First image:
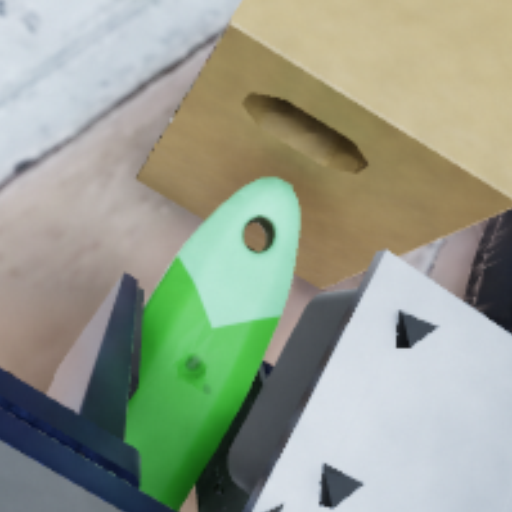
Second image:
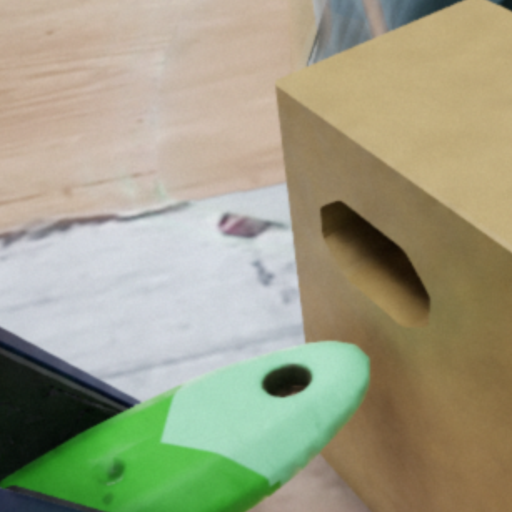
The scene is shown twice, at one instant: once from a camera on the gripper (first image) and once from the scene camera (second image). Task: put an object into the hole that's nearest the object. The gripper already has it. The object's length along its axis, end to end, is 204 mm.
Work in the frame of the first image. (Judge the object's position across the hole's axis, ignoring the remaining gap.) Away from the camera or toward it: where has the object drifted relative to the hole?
Away from it

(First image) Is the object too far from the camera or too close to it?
Too far from the camera, by 17.2 mm.
